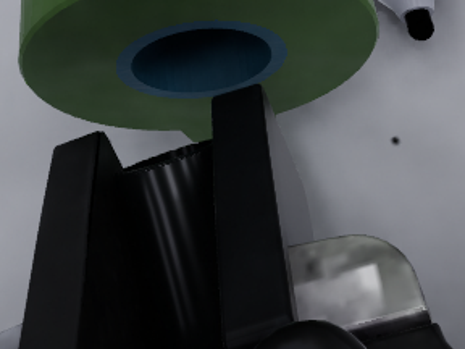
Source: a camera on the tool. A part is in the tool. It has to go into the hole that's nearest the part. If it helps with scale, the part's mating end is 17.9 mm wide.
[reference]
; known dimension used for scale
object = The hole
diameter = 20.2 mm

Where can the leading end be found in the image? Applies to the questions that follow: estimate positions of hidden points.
(169, 155)
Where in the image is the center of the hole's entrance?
(201, 62)
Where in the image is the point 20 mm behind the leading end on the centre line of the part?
(214, 310)
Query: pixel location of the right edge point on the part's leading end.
(227, 136)
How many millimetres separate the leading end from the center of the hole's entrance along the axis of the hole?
13.0 mm
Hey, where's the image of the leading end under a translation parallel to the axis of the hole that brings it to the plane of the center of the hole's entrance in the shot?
(163, 65)
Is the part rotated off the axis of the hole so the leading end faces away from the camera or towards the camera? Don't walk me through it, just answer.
Towards
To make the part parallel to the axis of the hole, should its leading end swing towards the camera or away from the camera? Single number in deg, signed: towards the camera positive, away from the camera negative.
-25
